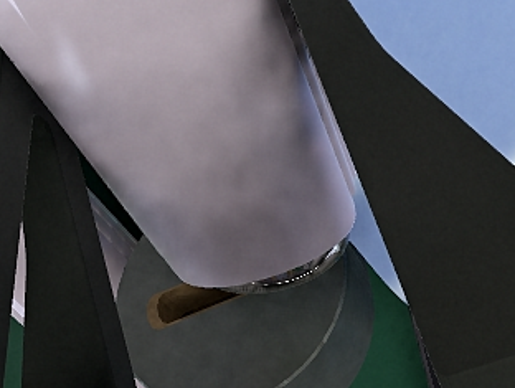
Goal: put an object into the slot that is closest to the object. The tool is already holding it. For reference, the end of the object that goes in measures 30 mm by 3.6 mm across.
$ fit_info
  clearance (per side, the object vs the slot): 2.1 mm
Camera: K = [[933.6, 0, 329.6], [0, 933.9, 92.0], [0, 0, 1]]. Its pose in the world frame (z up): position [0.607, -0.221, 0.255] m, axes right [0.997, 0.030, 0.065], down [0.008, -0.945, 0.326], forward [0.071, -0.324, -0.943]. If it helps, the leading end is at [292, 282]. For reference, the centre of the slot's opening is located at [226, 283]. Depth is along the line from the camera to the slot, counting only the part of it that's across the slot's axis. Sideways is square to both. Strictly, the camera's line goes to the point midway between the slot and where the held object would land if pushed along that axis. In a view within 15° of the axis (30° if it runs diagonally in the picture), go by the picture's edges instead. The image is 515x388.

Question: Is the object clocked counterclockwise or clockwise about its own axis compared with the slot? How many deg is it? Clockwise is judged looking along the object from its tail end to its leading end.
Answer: clockwise, 1 degree
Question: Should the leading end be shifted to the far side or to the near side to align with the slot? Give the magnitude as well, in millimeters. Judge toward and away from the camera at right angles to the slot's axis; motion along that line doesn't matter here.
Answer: far side, 16.7 mm
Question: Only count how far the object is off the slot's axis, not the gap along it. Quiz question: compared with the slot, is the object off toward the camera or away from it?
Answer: Toward it
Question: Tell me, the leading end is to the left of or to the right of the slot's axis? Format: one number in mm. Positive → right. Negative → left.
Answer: 10.7
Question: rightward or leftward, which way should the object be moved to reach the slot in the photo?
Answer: leftward
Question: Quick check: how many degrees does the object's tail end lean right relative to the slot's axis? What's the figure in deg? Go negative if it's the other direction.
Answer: 5
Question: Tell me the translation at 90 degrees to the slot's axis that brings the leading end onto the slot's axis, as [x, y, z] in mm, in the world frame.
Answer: [-17.4, -1.5, -9.2]
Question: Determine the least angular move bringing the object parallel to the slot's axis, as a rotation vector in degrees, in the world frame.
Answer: [2, -2, 4]
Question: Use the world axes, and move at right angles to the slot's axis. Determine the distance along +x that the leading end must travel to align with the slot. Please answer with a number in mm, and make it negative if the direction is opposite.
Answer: -17.4
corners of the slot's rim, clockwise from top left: [155, 296], [292, 241], [300, 270], [160, 326]
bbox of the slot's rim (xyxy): [155, 241, 300, 326]
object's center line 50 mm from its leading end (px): [218, 152]
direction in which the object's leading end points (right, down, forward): [0.21, 0.59, 0.78]
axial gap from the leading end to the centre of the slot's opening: 9.2 mm
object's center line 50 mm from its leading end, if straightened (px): [195, 163]
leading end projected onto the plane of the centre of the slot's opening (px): [306, 299]
